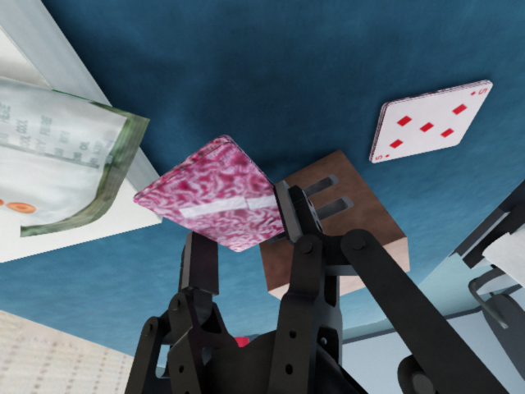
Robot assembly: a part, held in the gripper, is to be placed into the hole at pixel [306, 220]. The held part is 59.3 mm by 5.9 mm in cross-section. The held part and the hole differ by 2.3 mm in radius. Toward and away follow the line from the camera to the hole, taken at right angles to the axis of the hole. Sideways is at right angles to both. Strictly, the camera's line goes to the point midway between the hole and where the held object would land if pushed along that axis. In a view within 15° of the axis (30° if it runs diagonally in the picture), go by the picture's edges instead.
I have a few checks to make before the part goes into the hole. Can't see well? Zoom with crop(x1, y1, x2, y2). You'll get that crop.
crop(130, 90, 390, 350)
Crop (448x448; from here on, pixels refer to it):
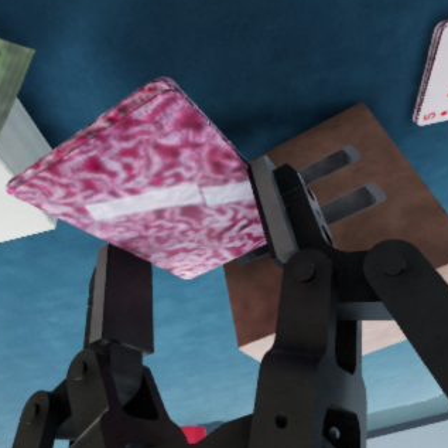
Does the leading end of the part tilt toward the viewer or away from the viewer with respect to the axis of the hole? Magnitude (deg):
Away, 5 degrees
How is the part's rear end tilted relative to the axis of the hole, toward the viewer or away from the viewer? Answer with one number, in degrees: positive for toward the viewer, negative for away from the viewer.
5
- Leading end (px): x=241, y=249
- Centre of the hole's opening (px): x=305, y=224
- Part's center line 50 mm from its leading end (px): x=169, y=199
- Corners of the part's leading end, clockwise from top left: x=188, y=268, x=296, y=215, x=300, y=227, x=190, y=280
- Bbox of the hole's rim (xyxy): [243, 189, 375, 258]
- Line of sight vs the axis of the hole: 36 degrees
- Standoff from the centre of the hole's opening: 13.9 mm
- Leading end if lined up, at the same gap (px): x=293, y=208
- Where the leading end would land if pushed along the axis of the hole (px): x=255, y=262
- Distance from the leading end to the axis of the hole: 28.4 mm
